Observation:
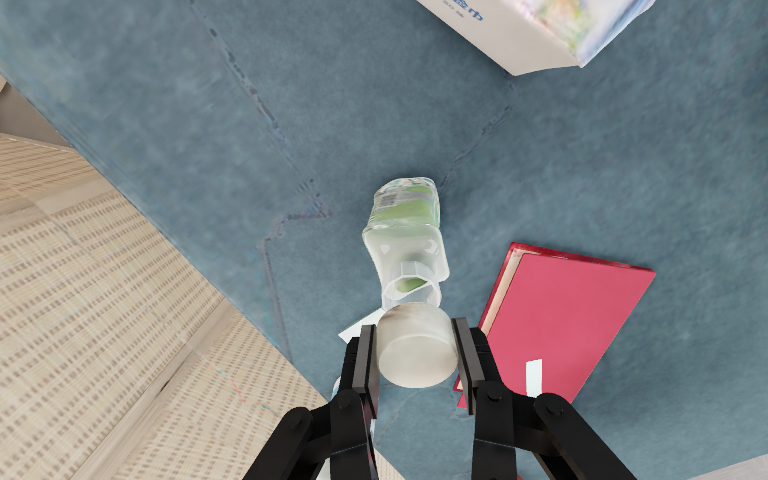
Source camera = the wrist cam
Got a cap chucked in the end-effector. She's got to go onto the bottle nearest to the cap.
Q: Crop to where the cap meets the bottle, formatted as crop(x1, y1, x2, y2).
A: crop(330, 270, 470, 410)
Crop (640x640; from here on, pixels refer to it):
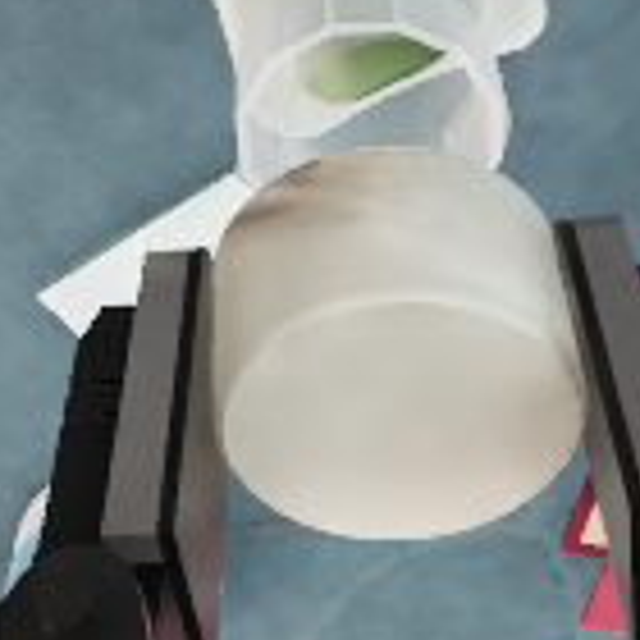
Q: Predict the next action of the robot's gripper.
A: Tilt the cap's tail end 7 degrees closer to the camera, pivoting on its leading end. Shift the cap 0.65 cm closer to the camera. Then slide it straight on.
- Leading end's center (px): (384, 277)
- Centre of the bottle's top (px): (369, 137)
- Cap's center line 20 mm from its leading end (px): (400, 428)
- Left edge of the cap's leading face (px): (213, 293)
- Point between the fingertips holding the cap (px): (391, 329)
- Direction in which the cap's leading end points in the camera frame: [0.00, -0.50, 0.86]
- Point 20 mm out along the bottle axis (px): (381, 242)
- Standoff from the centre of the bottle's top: 1.79 cm
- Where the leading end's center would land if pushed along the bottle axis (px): (373, 181)
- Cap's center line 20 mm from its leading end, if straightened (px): (398, 412)
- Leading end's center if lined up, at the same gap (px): (380, 230)
